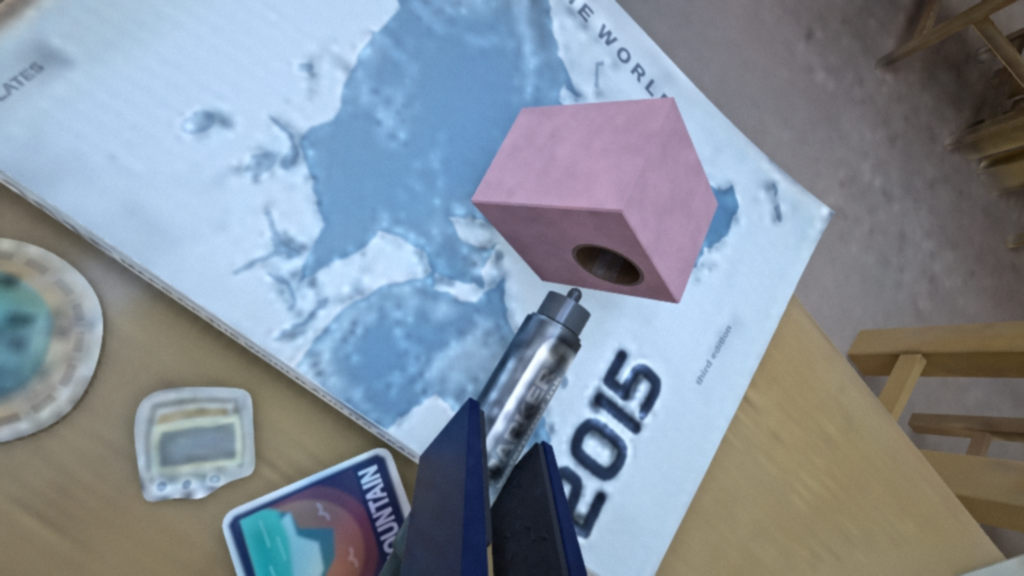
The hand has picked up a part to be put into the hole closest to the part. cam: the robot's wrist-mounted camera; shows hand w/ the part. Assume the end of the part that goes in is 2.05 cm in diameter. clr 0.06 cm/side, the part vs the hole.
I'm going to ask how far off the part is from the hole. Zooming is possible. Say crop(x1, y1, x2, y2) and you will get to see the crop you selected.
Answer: crop(420, 220, 710, 510)
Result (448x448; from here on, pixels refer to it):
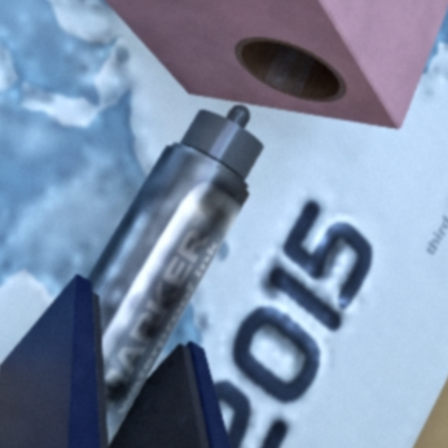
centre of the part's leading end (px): [244, 106]
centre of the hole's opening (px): [289, 70]
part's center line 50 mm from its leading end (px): [124, 312]
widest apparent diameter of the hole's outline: 105 px
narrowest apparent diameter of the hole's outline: 43 px
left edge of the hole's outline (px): [241, 49]
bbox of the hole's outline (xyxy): [241, 41, 339, 98]
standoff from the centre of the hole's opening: 8.0 mm
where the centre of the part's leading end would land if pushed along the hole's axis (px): [258, 75]
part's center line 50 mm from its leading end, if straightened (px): [145, 322]
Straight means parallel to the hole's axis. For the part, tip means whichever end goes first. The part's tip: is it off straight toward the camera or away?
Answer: Toward, by 8°.
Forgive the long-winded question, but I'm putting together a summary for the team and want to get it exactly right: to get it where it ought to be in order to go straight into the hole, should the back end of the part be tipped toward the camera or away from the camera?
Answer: Toward
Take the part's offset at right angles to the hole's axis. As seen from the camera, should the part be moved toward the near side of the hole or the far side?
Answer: near
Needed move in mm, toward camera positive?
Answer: 8.5 mm
